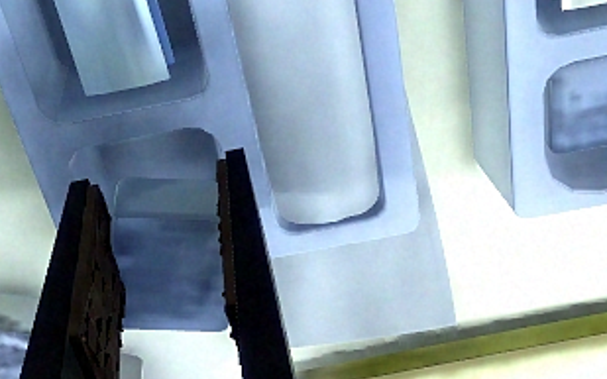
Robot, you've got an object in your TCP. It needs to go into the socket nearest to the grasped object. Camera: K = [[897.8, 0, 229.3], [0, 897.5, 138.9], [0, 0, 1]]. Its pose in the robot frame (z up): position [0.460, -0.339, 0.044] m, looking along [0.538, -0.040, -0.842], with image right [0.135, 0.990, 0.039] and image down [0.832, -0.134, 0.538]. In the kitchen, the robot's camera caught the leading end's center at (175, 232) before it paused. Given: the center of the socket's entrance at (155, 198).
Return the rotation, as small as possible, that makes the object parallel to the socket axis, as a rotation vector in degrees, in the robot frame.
[0, 3, 0]
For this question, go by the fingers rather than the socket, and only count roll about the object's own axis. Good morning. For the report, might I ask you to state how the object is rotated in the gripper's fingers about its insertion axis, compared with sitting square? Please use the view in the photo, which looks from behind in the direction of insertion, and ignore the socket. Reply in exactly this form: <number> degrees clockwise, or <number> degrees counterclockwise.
16 degrees clockwise
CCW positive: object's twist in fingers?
-16°
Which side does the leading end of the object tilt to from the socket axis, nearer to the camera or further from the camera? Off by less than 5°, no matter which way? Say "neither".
neither
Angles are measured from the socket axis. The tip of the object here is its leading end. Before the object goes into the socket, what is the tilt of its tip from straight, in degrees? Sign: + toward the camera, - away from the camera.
-3°
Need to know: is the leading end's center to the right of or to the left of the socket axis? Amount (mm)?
5.2 mm right
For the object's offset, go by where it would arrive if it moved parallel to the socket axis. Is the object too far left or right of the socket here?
right
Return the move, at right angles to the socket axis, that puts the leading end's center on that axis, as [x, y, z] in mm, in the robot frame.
[-0.8, -5.1, 0.0]
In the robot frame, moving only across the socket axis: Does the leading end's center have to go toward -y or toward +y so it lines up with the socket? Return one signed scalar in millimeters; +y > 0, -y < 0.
-5.1
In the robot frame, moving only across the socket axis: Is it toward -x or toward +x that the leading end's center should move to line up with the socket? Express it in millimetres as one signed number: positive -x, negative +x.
+0.8
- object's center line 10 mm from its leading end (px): (173, 258)
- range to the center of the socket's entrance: 22.5 cm
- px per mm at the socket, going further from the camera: 3.2
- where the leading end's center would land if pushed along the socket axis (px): (175, 197)
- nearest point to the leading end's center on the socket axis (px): (153, 232)
